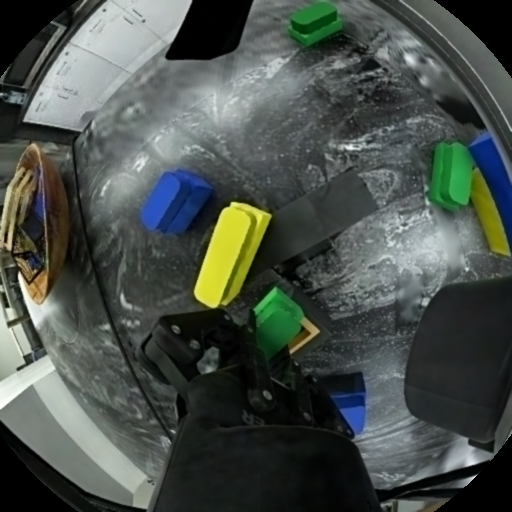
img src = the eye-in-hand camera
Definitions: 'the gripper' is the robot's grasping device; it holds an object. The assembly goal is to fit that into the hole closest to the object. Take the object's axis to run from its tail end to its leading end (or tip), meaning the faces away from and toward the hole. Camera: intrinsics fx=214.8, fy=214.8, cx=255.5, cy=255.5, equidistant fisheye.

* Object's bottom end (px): [264, 321]

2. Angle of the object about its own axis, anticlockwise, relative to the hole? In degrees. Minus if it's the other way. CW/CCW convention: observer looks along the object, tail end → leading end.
0
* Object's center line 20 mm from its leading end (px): [265, 332]

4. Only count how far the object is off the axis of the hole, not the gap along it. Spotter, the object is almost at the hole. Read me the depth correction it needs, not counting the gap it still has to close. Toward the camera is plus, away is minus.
-22.1 mm

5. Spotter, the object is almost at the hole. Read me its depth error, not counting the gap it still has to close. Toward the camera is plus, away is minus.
+22.1 mm
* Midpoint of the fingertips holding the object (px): [260, 329]

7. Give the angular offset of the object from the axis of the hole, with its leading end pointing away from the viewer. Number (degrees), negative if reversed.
+6

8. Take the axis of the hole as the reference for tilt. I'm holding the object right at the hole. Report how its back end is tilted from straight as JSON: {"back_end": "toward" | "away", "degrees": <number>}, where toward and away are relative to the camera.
{"back_end": "toward", "degrees": 6}

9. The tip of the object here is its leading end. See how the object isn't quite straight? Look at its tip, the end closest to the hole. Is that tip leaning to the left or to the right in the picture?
Left

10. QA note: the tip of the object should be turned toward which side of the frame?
Right
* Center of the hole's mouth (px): [276, 341]
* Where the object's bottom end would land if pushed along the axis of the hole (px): [266, 317]
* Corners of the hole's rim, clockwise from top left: [244, 347], [287, 311], [311, 333], [266, 366]
